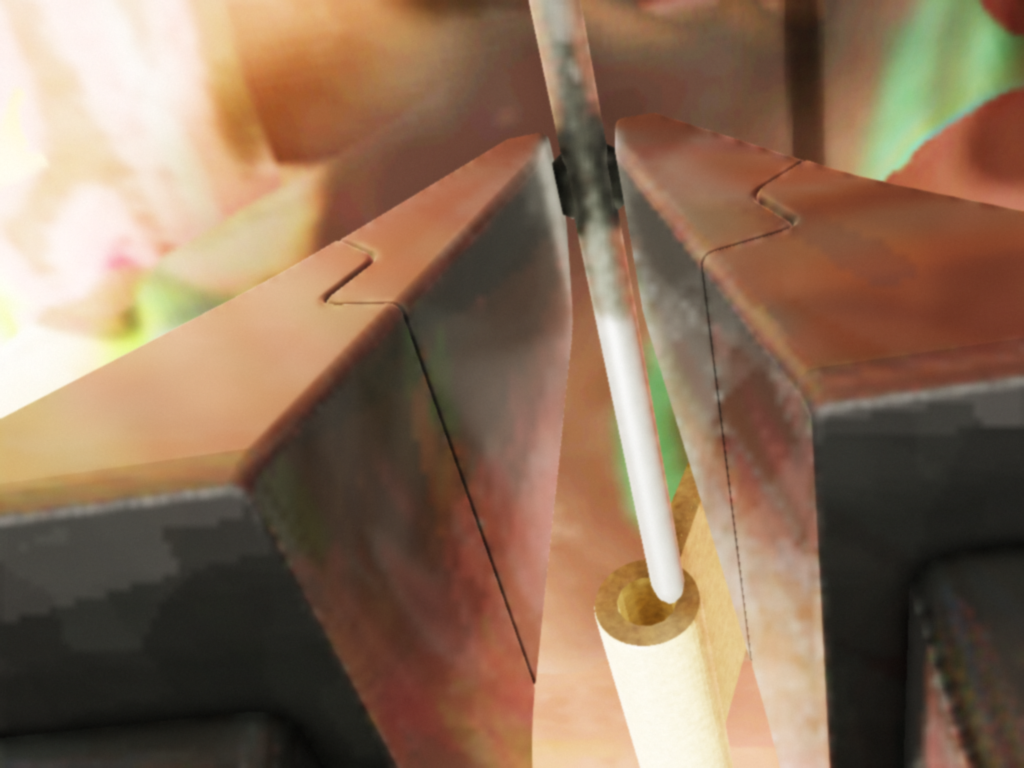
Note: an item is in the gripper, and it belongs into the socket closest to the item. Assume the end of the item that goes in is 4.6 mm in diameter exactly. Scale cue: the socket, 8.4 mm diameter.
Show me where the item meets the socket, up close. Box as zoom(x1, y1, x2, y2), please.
zoom(510, 440, 770, 700)
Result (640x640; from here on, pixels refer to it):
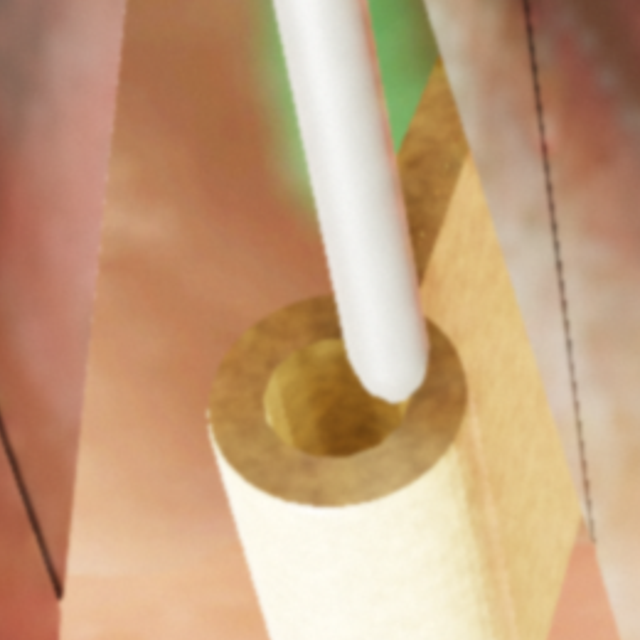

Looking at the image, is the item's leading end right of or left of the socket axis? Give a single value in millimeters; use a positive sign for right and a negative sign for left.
3

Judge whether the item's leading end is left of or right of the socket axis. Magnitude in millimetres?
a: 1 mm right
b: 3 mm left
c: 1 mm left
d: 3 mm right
d

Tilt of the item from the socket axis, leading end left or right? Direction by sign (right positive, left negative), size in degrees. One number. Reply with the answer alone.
-1
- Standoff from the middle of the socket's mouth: 2 mm
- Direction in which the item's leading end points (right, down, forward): [0.21, 0.74, 0.64]

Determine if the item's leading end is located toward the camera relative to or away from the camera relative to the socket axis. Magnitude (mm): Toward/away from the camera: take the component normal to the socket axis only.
2 mm toward

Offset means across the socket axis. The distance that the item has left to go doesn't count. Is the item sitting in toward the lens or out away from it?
in
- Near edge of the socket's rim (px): (349, 456)
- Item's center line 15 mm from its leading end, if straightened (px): (358, 219)
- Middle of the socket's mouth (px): (336, 396)
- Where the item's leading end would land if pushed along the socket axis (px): (401, 415)
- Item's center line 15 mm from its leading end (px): (362, 214)
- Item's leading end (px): (396, 391)
